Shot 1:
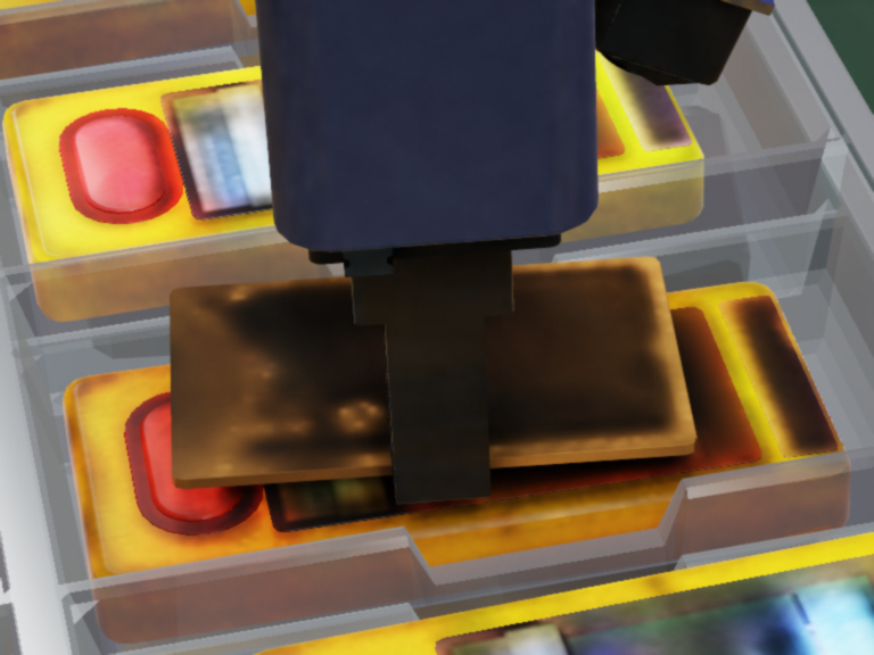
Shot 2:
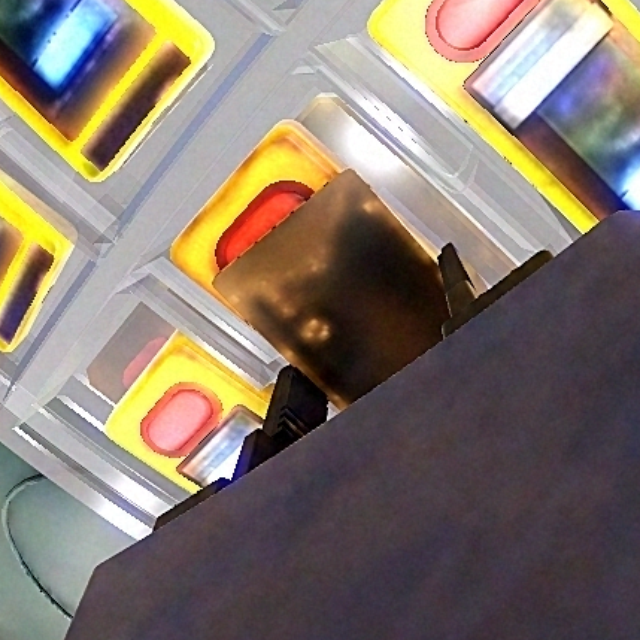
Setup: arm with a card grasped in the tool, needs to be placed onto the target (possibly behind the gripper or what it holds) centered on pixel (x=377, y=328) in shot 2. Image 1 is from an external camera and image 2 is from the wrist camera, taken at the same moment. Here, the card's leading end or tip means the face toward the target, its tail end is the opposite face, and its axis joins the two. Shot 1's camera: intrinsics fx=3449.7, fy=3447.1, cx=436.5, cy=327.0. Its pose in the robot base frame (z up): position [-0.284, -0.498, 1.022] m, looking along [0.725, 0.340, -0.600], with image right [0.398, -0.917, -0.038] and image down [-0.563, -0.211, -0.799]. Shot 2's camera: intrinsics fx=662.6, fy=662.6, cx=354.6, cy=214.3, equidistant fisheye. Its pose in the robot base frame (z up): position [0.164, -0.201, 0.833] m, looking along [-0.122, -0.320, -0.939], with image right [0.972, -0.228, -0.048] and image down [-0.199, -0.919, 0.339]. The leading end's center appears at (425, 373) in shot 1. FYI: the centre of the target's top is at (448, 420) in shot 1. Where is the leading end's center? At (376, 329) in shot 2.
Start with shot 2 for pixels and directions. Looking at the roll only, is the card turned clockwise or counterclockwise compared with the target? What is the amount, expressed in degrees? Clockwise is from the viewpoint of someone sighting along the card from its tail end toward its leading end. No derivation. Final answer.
7° clockwise

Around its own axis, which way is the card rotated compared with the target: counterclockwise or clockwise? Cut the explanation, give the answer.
Clockwise

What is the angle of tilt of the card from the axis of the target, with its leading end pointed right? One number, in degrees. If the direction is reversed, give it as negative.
-1

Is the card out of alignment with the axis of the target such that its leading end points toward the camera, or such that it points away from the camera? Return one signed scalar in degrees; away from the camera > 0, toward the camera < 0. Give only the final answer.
0

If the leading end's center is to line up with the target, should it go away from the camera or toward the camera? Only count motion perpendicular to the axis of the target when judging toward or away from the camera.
Away
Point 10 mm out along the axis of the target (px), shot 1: (446, 375)
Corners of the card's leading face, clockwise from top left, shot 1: (170, 297), (658, 264), (698, 454), (172, 490)
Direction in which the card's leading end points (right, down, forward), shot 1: [0.03, 0.81, 0.59]
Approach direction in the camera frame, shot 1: [0.04, 0.80, 0.60]
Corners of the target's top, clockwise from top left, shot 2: (281, 121), (575, 386), (450, 482), (161, 256)
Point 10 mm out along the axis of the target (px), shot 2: (376, 344)
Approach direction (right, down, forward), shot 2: [0.05, -0.34, 0.94]
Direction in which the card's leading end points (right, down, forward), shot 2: [0.03, -0.34, 0.94]
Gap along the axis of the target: 9 mm
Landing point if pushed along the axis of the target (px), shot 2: (376, 315)
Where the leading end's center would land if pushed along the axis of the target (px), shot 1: (427, 412)

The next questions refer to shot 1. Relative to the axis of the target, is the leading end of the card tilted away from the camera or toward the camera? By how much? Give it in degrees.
1° toward

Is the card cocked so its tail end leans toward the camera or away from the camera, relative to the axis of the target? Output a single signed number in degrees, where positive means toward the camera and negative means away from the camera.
-1
